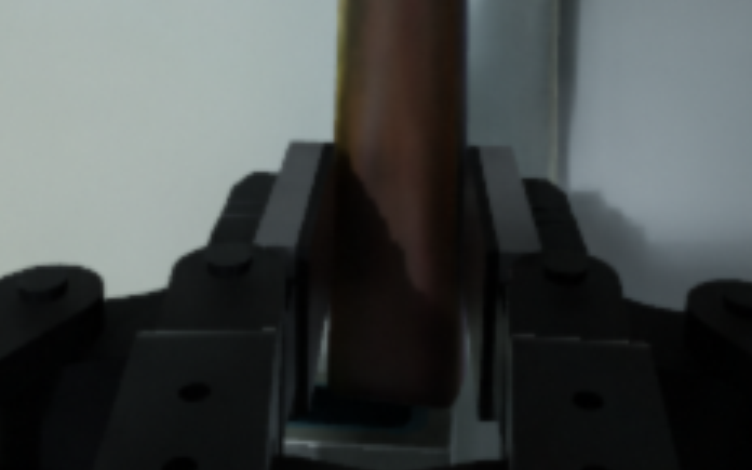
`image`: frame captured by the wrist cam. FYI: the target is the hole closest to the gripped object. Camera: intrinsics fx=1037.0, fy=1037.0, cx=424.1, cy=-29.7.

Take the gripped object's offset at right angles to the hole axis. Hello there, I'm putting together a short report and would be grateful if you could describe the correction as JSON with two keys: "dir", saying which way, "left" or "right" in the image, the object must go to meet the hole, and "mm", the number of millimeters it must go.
{"dir": "left", "mm": 8.0}
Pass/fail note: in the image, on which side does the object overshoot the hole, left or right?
Right
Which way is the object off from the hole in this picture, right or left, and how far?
Right, 8.0 mm
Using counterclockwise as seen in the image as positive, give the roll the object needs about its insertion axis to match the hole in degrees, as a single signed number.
8.1
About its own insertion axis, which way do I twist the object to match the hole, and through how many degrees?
Counterclockwise, through 8.1 degrees.
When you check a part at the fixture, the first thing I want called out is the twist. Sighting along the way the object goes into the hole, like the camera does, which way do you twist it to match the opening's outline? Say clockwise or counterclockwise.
counterclockwise
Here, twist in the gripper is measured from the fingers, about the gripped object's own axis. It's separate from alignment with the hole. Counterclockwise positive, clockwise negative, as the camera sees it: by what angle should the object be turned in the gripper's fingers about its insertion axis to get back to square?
12.8°
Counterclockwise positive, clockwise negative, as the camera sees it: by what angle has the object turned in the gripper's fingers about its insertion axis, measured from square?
-12.8°
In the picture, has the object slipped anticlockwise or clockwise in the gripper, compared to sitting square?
clockwise
